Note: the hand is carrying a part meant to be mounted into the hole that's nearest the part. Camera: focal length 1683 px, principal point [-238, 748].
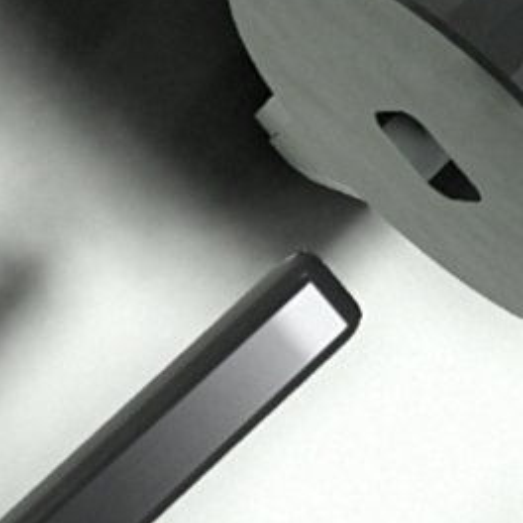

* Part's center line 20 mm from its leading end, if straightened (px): [180, 439]
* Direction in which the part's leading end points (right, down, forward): [0.70, -0.65, -0.28]
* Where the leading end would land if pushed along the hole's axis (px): [445, 169]
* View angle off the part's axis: 82°
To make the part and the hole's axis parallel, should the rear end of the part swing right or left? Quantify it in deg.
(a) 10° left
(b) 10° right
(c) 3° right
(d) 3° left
c
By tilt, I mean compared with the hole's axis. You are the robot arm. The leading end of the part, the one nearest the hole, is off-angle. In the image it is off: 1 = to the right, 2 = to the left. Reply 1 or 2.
1
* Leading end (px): [337, 279]
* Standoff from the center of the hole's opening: 13.2 mm
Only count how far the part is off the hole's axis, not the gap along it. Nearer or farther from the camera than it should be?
nearer
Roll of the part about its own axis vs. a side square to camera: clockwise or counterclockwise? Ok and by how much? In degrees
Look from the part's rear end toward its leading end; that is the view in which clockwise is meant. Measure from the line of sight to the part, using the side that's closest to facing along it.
18° clockwise
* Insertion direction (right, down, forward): [0.68, -0.70, -0.20]
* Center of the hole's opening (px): [426, 156]
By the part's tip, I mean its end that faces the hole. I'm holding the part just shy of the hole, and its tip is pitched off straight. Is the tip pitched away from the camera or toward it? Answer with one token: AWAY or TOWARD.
TOWARD
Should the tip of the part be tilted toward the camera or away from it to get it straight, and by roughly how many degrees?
Away from the camera, 4°
